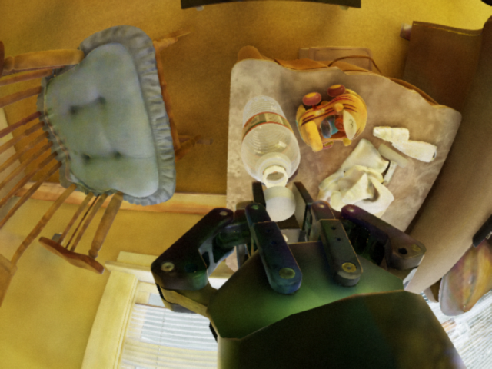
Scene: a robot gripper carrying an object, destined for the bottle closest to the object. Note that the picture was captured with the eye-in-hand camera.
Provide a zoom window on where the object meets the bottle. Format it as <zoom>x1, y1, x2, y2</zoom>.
<zoom>240, 130, 340, 230</zoom>
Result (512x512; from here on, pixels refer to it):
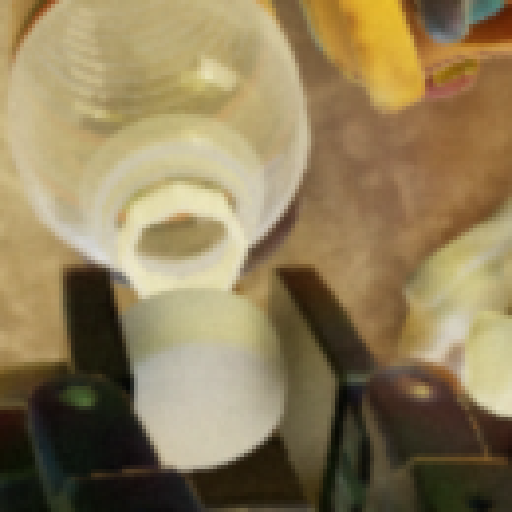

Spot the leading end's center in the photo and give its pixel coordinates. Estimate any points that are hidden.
(187, 360)

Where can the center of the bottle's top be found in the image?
(184, 258)

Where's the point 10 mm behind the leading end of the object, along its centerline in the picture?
(196, 404)

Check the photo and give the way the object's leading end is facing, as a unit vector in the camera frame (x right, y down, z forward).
[-0.02, -0.58, 0.82]

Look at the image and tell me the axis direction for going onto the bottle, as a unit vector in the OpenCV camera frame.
[-0.01, -0.60, 0.80]

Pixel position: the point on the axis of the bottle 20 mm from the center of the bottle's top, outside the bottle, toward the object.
(198, 330)

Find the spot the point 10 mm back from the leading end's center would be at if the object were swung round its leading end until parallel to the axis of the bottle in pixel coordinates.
(194, 405)

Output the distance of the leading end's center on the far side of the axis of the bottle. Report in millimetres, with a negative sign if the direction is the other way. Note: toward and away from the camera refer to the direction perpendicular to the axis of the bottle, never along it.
-5.6

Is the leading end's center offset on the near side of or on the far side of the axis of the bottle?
near side

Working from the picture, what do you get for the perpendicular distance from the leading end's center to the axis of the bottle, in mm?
6.1
